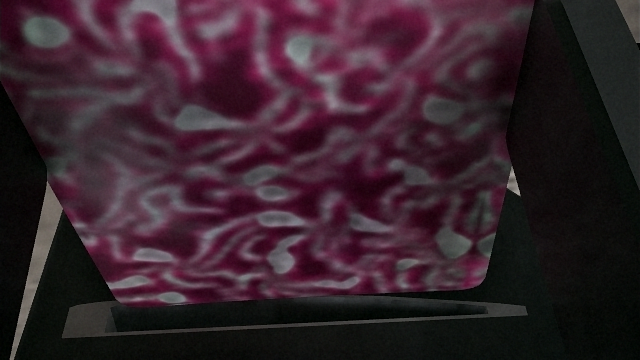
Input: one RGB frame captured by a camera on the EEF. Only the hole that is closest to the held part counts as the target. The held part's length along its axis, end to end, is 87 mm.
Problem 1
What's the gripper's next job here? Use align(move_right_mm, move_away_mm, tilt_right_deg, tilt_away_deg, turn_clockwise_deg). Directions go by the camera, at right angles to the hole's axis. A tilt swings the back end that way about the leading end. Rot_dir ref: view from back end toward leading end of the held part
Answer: align(-0.2, 2.3, 5, 6, 0)
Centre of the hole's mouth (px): [300, 307]
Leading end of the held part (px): [301, 297]
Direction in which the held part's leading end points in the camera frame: [0.06, 0.64, 0.77]
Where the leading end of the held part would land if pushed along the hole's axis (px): [300, 319]
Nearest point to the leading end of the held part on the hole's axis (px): [300, 286]
